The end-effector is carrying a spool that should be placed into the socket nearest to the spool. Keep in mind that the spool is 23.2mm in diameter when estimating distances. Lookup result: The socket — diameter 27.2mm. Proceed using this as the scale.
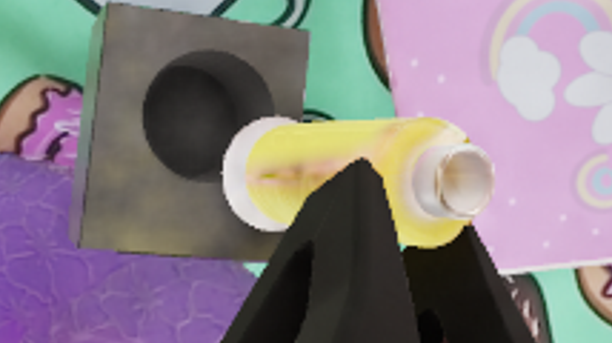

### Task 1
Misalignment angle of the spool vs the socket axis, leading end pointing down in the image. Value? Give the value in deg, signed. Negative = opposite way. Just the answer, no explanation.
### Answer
0

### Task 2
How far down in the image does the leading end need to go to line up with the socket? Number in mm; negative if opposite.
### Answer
-12

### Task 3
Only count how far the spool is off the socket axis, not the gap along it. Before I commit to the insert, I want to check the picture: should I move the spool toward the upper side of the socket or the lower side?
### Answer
Move it toward the upper side in the picture.

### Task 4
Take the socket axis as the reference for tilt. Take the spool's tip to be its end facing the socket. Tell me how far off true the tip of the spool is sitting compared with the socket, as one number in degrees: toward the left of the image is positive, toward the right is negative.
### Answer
10°

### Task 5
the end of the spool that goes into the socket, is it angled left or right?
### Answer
left
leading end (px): [274, 173]
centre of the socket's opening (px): [209, 116]
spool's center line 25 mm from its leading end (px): [334, 176]
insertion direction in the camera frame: [-0.28, 0.06, 0.96]
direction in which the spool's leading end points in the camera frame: [-0.44, 0.05, 0.90]
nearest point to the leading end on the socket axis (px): [213, 115]
